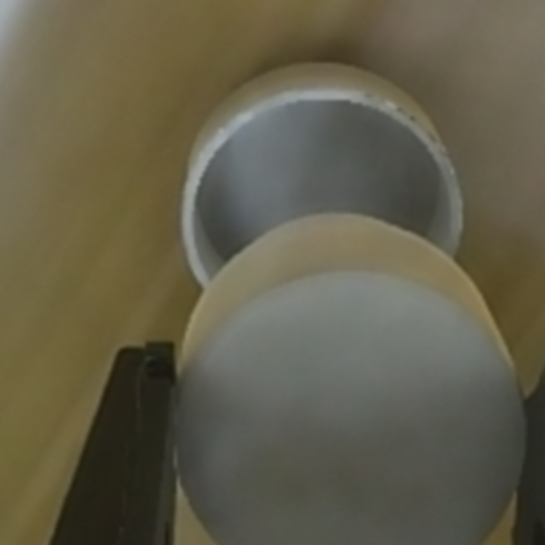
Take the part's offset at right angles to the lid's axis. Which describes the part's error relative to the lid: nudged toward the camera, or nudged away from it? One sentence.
It's nudged away from the camera.
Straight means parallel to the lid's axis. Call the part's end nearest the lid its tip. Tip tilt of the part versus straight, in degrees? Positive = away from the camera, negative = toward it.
+7°
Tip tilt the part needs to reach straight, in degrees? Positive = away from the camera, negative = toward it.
-7°
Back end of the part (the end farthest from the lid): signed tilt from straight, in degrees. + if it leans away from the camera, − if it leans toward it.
-7°
